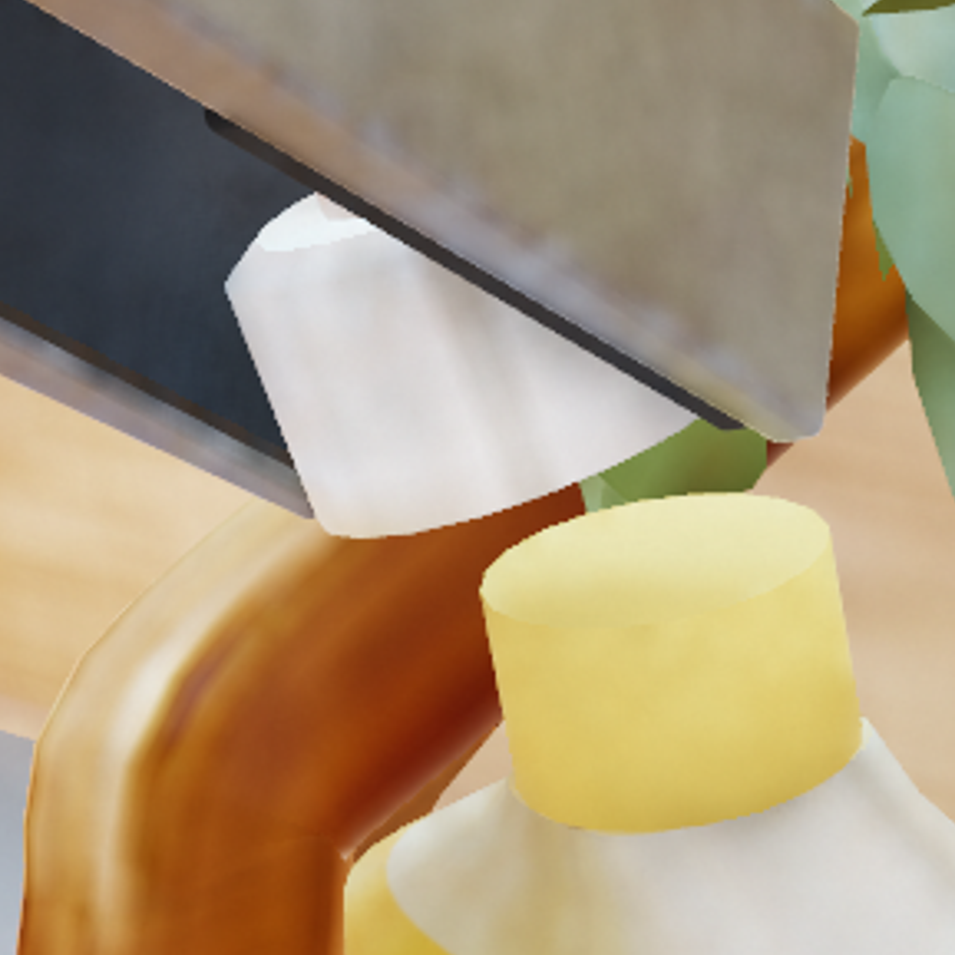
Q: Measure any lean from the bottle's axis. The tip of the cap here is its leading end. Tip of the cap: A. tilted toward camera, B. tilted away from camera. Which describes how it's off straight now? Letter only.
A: A

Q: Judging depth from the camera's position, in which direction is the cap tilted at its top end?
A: Away from the camera's position

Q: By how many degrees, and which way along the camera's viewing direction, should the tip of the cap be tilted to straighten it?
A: 4° away from the camera

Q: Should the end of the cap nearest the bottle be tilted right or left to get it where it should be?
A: left

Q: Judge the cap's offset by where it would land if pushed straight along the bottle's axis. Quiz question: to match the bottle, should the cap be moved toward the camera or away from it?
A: Away from it

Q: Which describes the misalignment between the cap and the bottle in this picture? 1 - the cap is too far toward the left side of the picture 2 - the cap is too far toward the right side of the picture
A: 1

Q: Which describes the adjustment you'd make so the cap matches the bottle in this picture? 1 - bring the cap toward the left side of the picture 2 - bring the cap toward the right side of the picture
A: 2

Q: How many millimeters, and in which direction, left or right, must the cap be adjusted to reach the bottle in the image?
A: 6.6 mm, right
